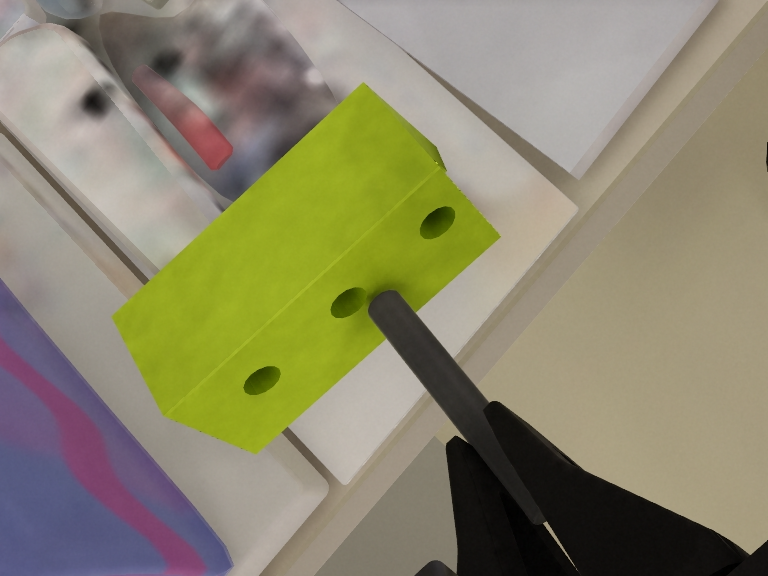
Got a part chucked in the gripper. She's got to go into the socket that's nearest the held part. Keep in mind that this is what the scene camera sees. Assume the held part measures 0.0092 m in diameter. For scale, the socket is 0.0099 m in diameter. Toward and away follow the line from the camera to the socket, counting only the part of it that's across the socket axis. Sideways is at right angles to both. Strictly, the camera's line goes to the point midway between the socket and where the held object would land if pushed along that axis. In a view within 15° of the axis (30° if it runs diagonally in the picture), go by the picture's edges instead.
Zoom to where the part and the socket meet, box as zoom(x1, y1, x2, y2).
zoom(300, 220, 500, 420)
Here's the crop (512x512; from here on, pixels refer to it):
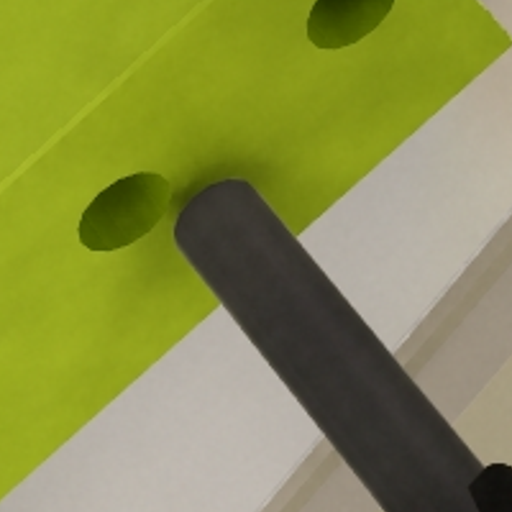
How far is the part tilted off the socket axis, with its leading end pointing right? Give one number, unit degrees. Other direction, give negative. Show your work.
Leading end at (210,211)
30 mm back along its center line: (393,437)
If it were straight, that would be at (383,440)
The difference has a component of 9.7 px right
At about 11.5 px/mm, that's 9.7 / 11.5 = 0.8 mm
Its back end leans asin(0.8 / 30) = 2° that way, so its leading end points left
Answer: -2
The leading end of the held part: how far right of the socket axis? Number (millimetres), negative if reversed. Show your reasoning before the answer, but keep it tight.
Leading end at (210,211), socket at (124,212)
Gap along the axis ≈ 2.9 mm
Pushed straight in, it lands at (195,190)
Its miss has a component of 69.7 px right
Scale that way ≈ 10.73 px/mm
Offset = 69.7 / 10.73 = 6.5 mm
Answer: 6.5
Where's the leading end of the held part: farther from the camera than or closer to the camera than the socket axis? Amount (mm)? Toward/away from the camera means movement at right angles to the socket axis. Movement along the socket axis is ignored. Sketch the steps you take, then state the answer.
Leading end at (210,211), socket at (124,212)
Gap along the axis ≈ 2.9 mm
Pushed straight in, it lands at (195,190)
Its miss has a component of 24.7 px farther from the camera
Scale that way ≈ 6.1 px/mm
Offset = 24.7 / 6.1 = 4.0 mm
Answer: 4.0 mm farther
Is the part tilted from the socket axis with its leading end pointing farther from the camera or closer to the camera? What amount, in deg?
1° closer
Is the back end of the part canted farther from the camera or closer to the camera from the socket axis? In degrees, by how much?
1° farther
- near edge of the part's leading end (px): (195,189)
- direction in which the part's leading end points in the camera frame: [-0.53, -0.65, 0.54]
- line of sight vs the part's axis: 58°
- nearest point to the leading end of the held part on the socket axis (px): (139,233)
